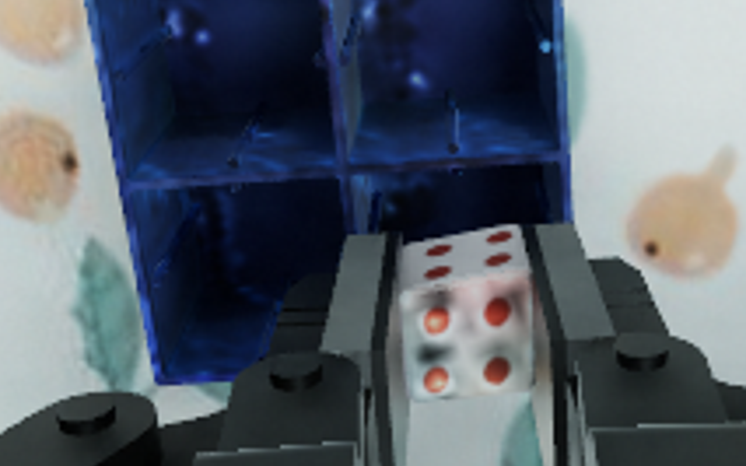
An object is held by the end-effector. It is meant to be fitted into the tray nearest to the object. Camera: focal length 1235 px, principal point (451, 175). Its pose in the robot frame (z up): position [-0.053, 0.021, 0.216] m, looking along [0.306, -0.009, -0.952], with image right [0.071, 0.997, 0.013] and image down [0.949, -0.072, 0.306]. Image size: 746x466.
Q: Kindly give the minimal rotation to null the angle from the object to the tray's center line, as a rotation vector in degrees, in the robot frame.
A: [0, -1, 0]

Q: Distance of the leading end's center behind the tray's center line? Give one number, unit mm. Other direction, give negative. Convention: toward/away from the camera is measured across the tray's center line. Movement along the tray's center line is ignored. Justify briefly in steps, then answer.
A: Leading end at (464, 284), tray at (462, 266)
Gap along the axis ≈ 11.9 mm
Pushed straight in, it lands at (462, 251)
Its miss has a component of 14.8 px toward the viewer
Scale that way ≈ 6.65 px/mm
Offset = 14.8 / 6.65 = 2.2 mm
=> -2.2

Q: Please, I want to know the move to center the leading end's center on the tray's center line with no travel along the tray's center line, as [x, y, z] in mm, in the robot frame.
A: [2.2, -0.2, 0.0]

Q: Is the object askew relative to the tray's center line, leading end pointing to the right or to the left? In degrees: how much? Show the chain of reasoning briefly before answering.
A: Leading end at (464, 284)
10 mm back along its center line: (467, 317)
If it were straight, that would be at (466, 316)
The difference has a component of 0.5 px to the right
At about 8.14 px/mm, that's 0.5 / 8.14 = 0.1 mm
Its back end leans asin(0.1 / 10) = 1° that way, so its leading end points to the left
=> 1° left

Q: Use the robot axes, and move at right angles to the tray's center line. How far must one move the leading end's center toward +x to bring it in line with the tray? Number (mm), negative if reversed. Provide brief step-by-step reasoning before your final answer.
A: Move to the right ≈ -0.2 mm, along [0.01, 1.00, 0.00]
Move away from the viewer ≈ 2.2 mm, along [1.00, -0.01, 0.00]
x: -0.2 × 0.01 + 2.2 × 1.0 = 2.2 mm
=> 2.2

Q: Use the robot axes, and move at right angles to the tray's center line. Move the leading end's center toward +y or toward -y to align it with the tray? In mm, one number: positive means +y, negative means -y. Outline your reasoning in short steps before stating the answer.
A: Move to the right ≈ -0.2 mm, along [0.01, 1.00, 0.00]
Move away from the viewer ≈ 2.2 mm, along [1.00, -0.01, 0.00]
y: -0.2 × 1.0 + 2.2 × -0.01 = -0.2 mm
=> -0.2

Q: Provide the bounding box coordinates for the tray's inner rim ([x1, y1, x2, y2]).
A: [349, 160, 569, 366]

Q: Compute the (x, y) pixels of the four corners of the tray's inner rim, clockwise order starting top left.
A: (349, 175), (560, 160), (569, 352), (368, 366)

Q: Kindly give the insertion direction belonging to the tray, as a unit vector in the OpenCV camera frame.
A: [-0.01, -0.31, 0.95]

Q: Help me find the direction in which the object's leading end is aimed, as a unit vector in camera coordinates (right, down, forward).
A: [-0.02, -0.32, 0.95]

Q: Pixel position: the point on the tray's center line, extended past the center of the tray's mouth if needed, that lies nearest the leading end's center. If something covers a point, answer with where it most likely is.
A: (464, 300)
